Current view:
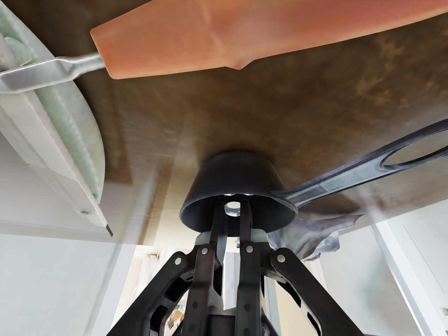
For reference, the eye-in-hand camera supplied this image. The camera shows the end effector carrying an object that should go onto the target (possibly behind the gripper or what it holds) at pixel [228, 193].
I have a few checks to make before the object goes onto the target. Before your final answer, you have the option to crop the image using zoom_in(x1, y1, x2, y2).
zoom_in(200, 140, 300, 240)
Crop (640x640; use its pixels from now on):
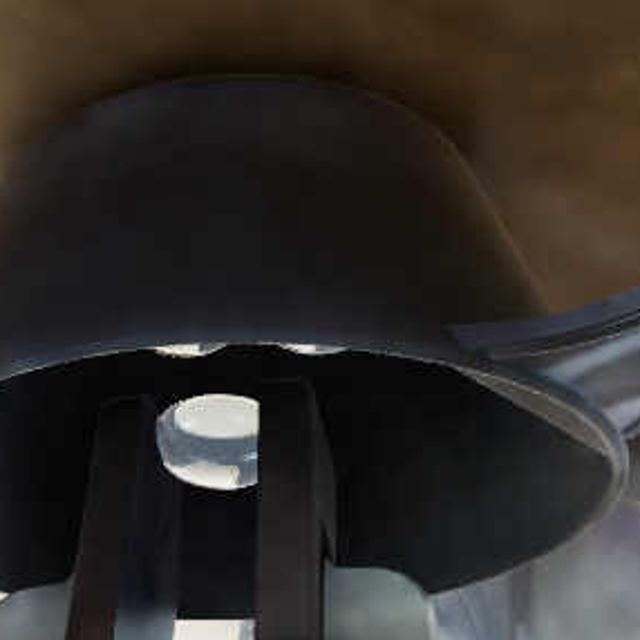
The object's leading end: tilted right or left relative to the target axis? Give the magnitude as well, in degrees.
Right, 1°
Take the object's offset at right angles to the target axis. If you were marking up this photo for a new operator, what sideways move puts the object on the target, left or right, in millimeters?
Left, 5 mm
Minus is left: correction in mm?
-5 mm
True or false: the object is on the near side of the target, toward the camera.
True
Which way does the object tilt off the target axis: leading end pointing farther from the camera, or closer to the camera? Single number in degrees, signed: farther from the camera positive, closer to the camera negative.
1
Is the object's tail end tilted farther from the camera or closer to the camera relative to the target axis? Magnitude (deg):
Closer, 1°
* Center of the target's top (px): [183, 344]
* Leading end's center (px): [220, 417]
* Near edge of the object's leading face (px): [221, 387]
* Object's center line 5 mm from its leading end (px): [220, 451]
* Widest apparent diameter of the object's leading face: 128 px
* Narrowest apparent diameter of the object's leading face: 57 px
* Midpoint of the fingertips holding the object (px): [221, 432]
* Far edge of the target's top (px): [184, 362]
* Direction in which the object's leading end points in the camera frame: [0.04, -0.79, 0.62]
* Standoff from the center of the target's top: 13 mm
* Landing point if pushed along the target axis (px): [219, 337]
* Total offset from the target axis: 6 mm
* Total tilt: 2°
